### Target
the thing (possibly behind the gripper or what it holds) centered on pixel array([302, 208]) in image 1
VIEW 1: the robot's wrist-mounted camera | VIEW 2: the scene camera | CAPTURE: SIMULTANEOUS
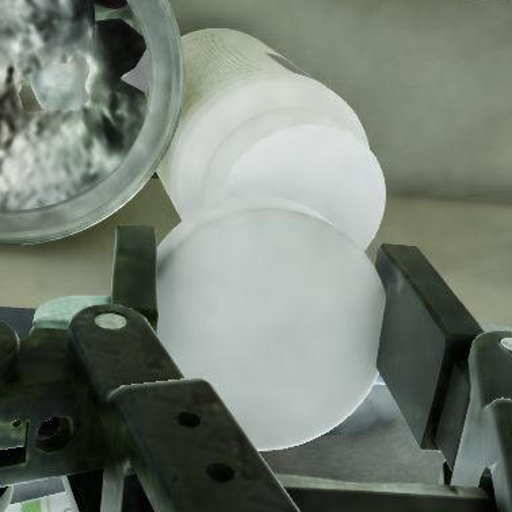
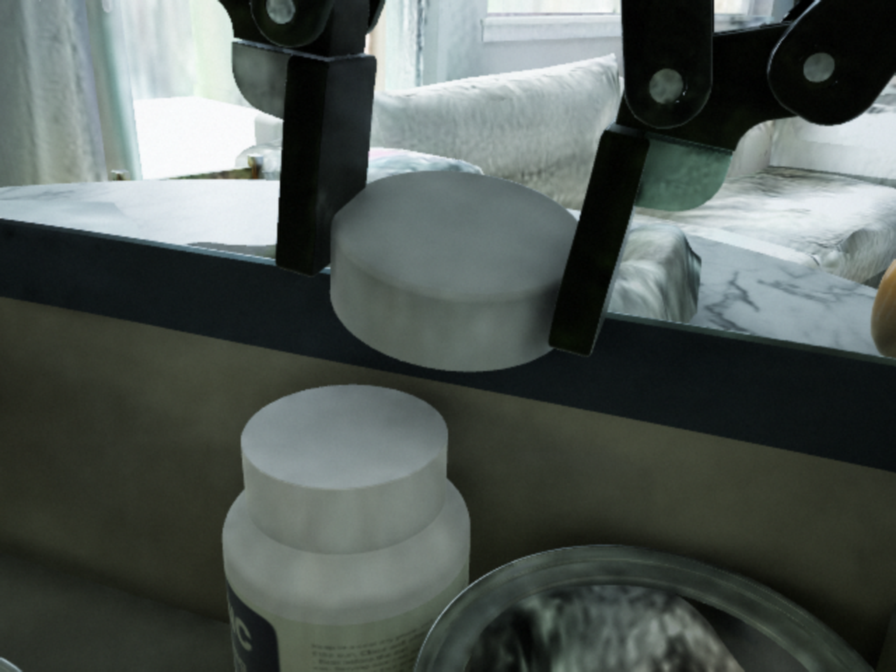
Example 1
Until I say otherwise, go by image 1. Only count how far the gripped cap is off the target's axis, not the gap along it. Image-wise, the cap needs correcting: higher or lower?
Higher
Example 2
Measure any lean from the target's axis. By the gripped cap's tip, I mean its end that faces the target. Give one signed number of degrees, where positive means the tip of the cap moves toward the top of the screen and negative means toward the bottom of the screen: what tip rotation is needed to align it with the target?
12
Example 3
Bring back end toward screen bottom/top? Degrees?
Toward screen bottom, 12°
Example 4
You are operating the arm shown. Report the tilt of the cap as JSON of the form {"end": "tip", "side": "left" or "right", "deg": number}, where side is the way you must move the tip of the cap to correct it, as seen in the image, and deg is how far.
{"end": "tip", "side": "left", "deg": 7}
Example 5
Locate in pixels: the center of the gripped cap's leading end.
[252, 309]
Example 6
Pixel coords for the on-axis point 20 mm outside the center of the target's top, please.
[333, 244]
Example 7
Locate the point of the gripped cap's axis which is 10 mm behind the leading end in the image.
[260, 324]
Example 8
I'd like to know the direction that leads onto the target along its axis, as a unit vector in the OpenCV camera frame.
[-0.17, -0.35, 0.92]
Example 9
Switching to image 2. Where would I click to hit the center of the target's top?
[345, 430]
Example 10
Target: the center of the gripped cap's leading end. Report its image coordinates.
[453, 295]
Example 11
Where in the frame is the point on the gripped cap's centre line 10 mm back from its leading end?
[458, 251]
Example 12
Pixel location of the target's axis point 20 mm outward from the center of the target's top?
[342, 339]
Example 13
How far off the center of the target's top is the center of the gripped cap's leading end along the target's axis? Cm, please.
2.75 cm
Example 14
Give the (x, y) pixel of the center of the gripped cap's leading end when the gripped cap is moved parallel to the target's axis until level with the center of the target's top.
[449, 419]
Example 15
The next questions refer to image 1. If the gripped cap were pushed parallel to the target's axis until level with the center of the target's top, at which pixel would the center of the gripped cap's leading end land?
[219, 252]
